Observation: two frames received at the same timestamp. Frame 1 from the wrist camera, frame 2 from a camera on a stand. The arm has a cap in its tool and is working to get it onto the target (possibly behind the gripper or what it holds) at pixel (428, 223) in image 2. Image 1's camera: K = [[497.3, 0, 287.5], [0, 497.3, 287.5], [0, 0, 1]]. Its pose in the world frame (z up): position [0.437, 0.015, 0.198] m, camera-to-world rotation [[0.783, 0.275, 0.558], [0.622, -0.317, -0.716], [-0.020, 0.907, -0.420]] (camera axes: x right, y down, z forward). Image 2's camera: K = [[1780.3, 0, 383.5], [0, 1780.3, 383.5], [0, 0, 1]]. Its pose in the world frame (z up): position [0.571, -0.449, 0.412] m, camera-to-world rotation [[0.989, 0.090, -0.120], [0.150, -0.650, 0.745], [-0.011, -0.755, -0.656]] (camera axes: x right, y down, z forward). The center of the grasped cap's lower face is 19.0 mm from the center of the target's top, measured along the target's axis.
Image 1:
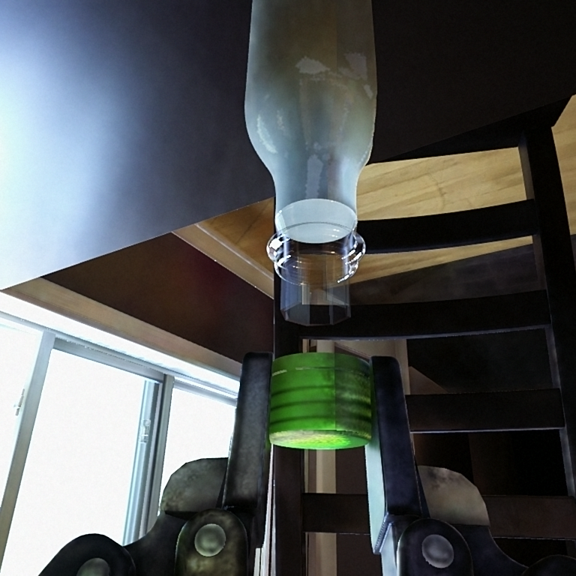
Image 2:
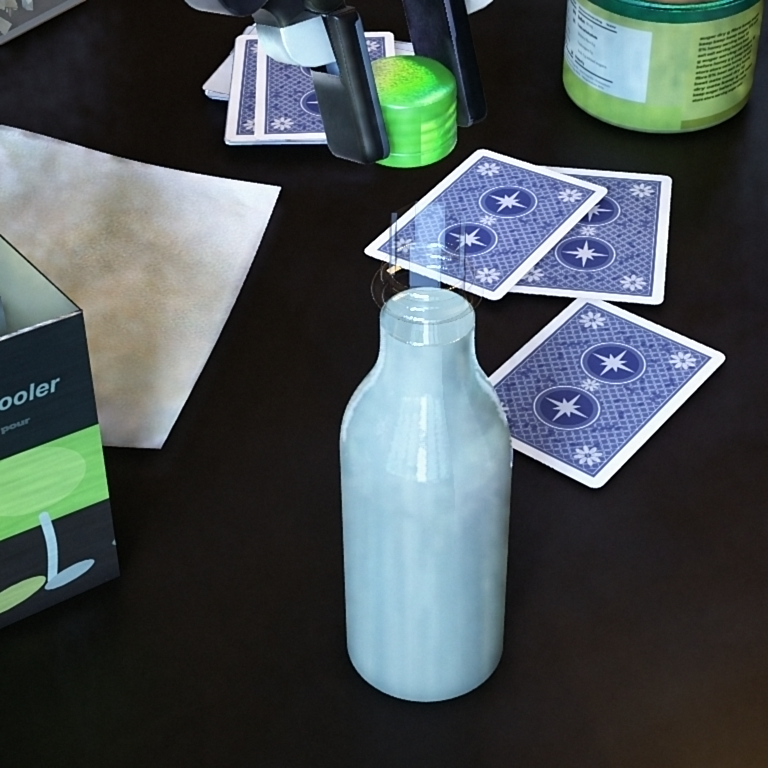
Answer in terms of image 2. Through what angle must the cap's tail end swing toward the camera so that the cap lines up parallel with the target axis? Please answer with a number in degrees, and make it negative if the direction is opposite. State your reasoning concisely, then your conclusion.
If it were straight, the cap would be seen about 57° from end-on
It's seen about 58° from end-on
Its tail end leans 58 - 57 = 1° away from the camera, so its leading end points toward the camera
Answer: 1
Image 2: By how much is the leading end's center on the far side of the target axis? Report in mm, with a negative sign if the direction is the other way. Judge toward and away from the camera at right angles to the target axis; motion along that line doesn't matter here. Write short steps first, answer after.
Image 2: leading end at (405, 139), target at (428, 223)
Image 1: leading end at (318, 368), target at (316, 313)
Let g be the gap along the axis, d the offset away from image 2's camera, and s the offset to the right in image 2
s ≈ -5.7 mm
In image 2 it looks 21.0 mm out along the axis: 0.81 g + 0.59 d = 21.0
In image 1 it looks 13.4 mm out along the axis: 0.93 g - 0.31 d + 0.21 s = 13.4
Solving: g = 18.9 mm, d = 9.6 mm
Answer: 9.6
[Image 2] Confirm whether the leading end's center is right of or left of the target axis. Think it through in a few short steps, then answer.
Leading end at (405, 139), target at (428, 223)
Gap along the axis ≈ 19.0 mm
Pushed straight on, it lands at (405, 201)
Its miss has a component of 22.4 px left
Scale that way ≈ 3.9 px/mm
Offset = 22.4 / 3.9 = 5.7 mm
Answer: Left
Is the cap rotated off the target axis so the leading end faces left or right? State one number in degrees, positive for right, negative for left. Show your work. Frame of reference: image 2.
Leading end at (405, 139)
10 mm back along its center line: (405, 105)
If it were straight, that would be at (405, 105)
The difference has a component of 0.2 px left
At about 4.03 px/mm, that's 0.2 / 4.03 = 0.0 mm
Its tail end leans asin(0.0 / 10) = 0° that way
Answer: 0
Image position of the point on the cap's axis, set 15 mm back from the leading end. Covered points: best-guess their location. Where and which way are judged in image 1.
(319, 430)
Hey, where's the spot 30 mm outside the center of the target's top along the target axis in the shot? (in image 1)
(316, 421)
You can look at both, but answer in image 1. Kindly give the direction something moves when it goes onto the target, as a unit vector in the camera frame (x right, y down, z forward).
[0.02, -0.91, 0.42]
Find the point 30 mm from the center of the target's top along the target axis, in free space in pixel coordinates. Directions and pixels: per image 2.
(428, 123)
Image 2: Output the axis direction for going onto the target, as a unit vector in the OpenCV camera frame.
[0.01, 0.75, 0.66]
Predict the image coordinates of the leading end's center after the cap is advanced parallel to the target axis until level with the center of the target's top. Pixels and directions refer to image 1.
(318, 297)
